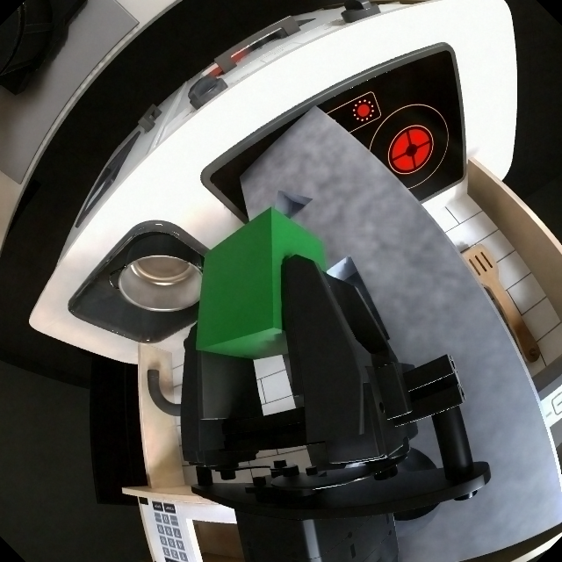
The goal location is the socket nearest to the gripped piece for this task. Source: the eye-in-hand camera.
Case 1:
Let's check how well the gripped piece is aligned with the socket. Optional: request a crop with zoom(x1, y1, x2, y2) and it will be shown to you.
zoom(180, 190, 430, 440)
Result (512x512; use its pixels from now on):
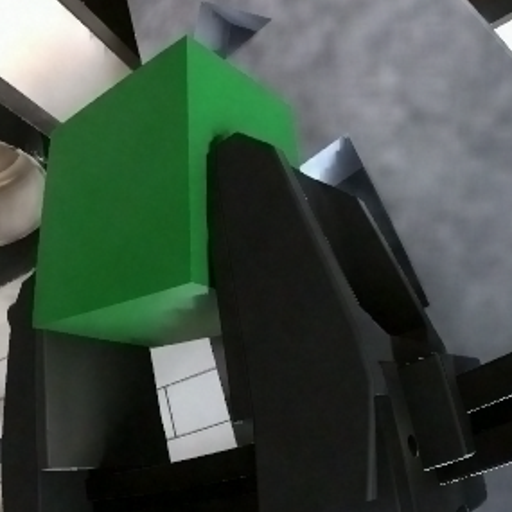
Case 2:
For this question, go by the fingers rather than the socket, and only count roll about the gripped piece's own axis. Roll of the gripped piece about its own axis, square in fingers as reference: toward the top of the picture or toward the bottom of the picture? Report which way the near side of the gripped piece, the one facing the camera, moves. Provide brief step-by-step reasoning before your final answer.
Across its leading end, its midline runs from (216, 144) to (224, 334)
Square in the fingers, that would run from (204, 152) to (239, 329)
So it's rolled about 10° toward the bottom of the picture
So: down
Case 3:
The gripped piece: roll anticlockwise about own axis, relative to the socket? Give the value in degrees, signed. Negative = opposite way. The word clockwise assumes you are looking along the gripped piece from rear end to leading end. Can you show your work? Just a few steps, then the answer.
Across its leading end, its midline runs from (216, 144) to (224, 334)
Matched to the socket, that would run from (198, 156) to (246, 326)
So it's rolled about 15° clockwise
So: -15
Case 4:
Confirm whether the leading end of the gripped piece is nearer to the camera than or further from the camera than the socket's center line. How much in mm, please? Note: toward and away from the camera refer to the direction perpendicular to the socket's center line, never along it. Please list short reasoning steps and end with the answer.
Leading end at (220, 232), socket at (304, 262)
Gap along the axis ≈ 25.6 mm
Pushed straight in, it lands at (296, 261)
Its miss has a component of 8.5 px further from the camera
Scale that way ≈ 3.76 px/mm
Offset = 8.5 / 3.76 = 2.3 mm
So: further, 2.3 mm
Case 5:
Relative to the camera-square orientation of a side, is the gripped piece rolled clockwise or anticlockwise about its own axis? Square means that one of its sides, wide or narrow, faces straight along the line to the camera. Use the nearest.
anticlockwise
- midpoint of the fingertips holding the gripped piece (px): (161, 238)
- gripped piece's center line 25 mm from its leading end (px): (110, 191)
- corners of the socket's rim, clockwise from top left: (211, 229), (346, 132), (429, 305), (257, 392)
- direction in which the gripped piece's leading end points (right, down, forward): [0.68, 0.31, 0.66]
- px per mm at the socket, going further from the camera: 3.8
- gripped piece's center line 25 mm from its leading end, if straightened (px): (112, 192)
